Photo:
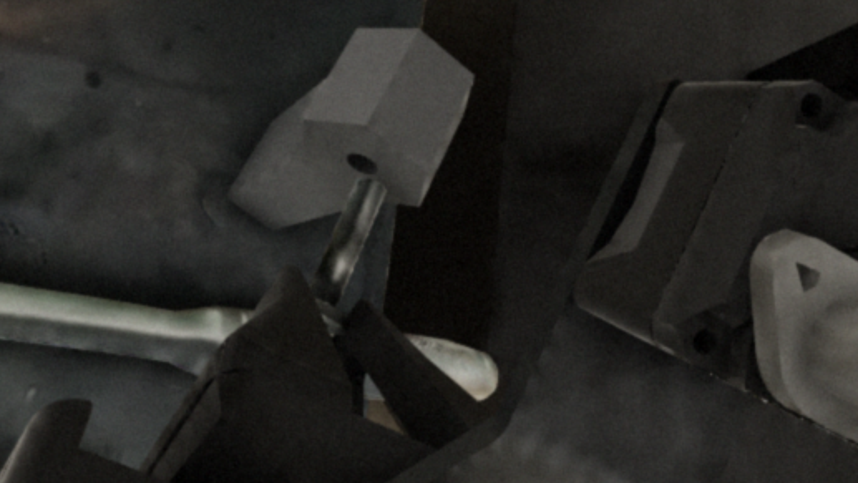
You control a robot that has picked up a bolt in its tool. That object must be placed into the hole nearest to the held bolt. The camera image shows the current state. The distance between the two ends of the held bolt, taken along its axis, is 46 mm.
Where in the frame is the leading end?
(372, 184)
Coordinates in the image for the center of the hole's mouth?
(362, 164)
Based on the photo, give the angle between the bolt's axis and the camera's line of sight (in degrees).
68.3°
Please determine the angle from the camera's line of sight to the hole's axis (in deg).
63.0°
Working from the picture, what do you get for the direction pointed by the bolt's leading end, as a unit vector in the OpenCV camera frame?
[0.37, -0.82, 0.44]
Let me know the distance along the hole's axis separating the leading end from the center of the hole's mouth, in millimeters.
4.0 mm
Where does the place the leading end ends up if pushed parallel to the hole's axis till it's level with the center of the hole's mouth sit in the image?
(378, 171)
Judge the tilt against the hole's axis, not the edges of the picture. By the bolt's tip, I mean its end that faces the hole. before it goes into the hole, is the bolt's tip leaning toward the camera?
yes
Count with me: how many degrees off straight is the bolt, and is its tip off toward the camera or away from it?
4.3 degrees, toward the camera.
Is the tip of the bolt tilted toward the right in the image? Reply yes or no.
no
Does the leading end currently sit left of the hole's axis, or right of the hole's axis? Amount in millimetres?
Right, 4.6 mm
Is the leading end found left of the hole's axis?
No
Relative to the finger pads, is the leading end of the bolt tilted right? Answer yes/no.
Yes
